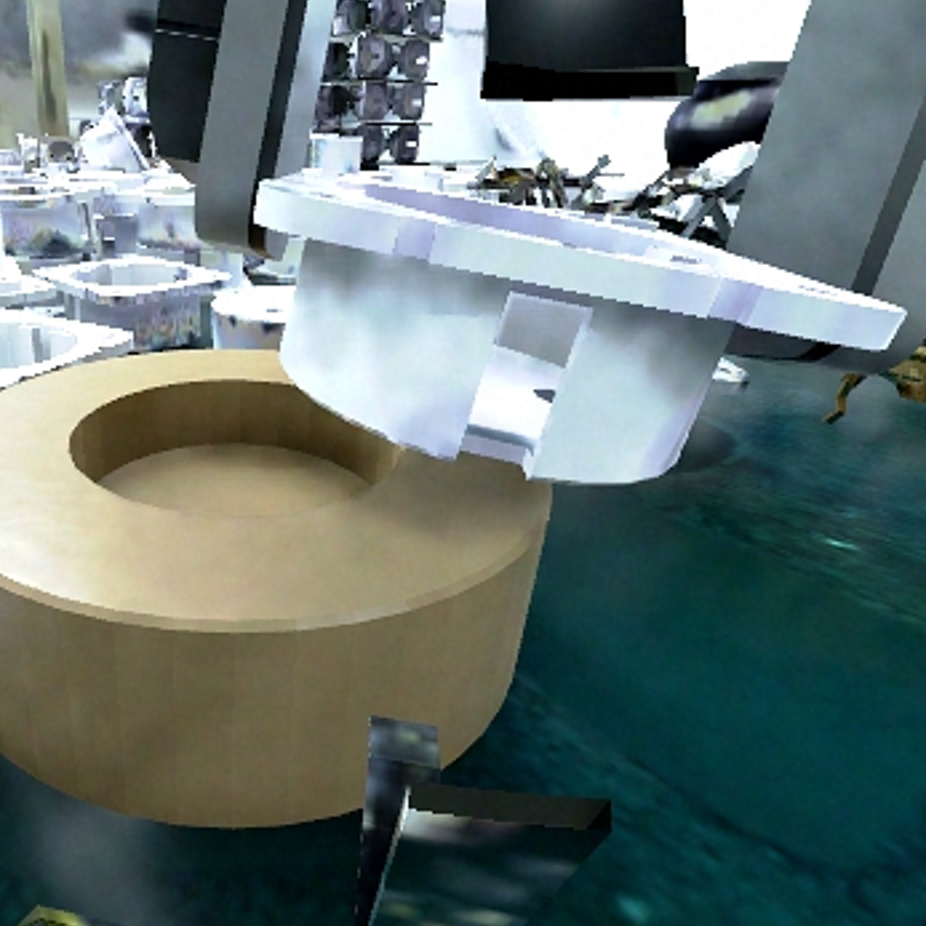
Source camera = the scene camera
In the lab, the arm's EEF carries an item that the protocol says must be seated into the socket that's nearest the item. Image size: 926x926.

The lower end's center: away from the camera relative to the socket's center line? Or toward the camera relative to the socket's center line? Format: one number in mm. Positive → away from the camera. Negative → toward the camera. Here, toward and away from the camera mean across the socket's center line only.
-8.0
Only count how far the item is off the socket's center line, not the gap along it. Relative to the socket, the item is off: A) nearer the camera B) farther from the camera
A
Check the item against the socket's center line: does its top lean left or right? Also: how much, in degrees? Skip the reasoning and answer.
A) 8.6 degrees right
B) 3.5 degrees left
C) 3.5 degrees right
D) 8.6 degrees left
A
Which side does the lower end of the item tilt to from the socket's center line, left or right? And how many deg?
8.6 degrees left
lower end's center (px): (465, 393)
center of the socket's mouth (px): (234, 433)
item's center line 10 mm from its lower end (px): (494, 304)
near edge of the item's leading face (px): (499, 478)
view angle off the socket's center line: 66.4 degrees
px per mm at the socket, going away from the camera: 3.3
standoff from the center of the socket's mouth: 10.4 mm
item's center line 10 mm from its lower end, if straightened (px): (479, 302)
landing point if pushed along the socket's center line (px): (451, 478)
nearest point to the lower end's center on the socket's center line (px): (235, 357)
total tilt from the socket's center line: 8.6 degrees
